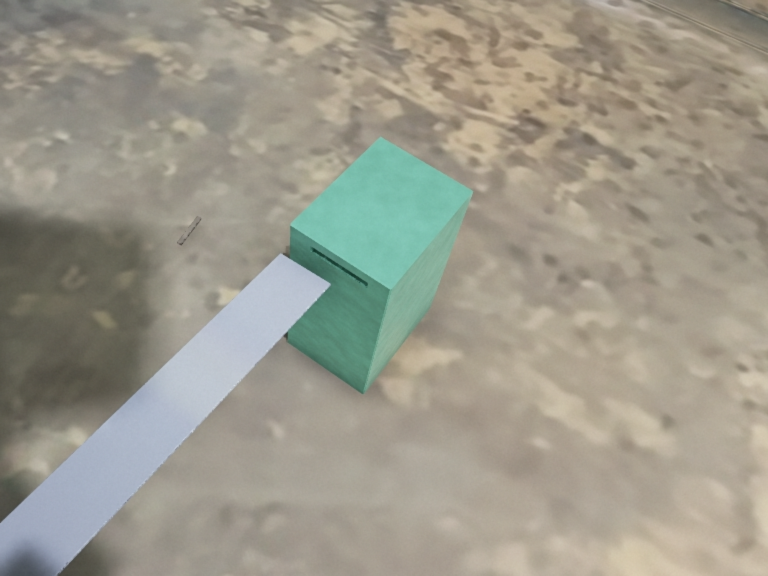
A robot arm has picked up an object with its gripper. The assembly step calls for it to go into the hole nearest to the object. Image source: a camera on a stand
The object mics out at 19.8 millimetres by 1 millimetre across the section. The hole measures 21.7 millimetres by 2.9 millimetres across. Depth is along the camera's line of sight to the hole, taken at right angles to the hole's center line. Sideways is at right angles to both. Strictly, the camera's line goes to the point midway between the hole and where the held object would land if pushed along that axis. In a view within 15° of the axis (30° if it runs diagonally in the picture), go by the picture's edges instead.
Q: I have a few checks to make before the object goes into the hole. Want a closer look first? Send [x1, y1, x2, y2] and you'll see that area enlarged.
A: [120, 160, 400, 440]
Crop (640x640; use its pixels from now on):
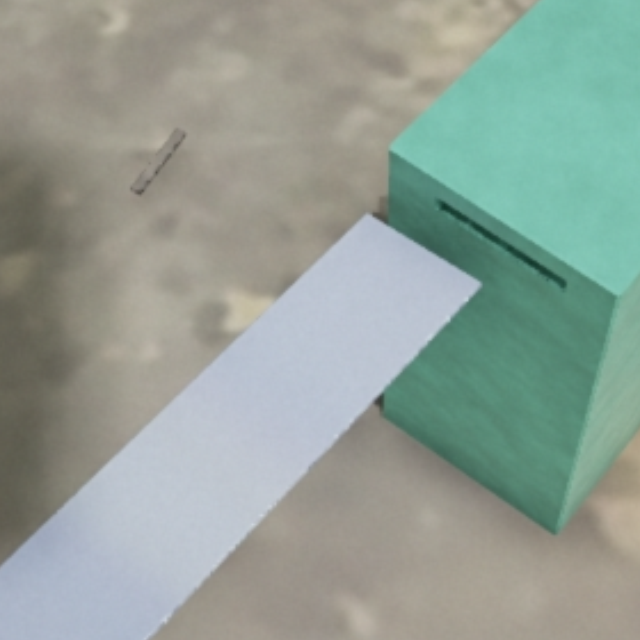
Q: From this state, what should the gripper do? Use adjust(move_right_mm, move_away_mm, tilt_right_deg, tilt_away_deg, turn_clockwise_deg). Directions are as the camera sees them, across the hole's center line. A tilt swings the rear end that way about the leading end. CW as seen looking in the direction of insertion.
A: adjust(7.0, -7.5, 1, -1, 5)
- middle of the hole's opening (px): (499, 244)
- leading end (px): (423, 249)
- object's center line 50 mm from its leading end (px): (158, 516)
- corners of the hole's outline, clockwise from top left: (435, 196), (566, 281), (564, 293), (434, 208)
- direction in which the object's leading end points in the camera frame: [0.57, -0.65, 0.50]
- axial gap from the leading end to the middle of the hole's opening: 4 mm
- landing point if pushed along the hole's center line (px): (443, 228)
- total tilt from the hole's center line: 1 deg
